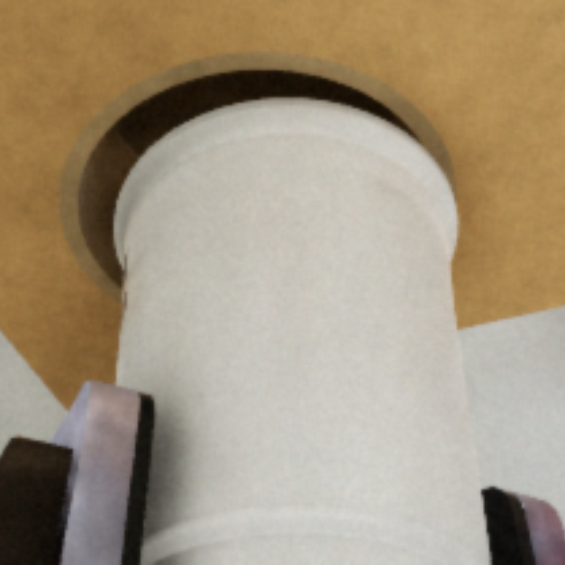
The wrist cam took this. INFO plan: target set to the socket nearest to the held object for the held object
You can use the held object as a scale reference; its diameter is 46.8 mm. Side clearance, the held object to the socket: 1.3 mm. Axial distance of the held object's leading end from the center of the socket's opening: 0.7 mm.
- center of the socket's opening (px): (258, 217)
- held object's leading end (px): (284, 230)
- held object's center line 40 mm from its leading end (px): (291, 495)
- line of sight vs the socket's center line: 44 deg
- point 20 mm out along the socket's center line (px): (261, 331)
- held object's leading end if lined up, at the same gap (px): (258, 221)
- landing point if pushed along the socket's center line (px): (284, 227)
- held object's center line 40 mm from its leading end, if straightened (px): (301, 495)
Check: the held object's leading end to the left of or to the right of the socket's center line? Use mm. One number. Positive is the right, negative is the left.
3.6
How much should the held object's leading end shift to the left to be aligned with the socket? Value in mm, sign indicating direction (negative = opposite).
3.6
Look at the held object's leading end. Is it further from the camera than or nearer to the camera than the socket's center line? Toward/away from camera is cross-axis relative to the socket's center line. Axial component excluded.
further
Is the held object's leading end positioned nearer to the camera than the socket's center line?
no
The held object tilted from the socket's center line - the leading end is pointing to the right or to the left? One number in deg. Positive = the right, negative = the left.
1
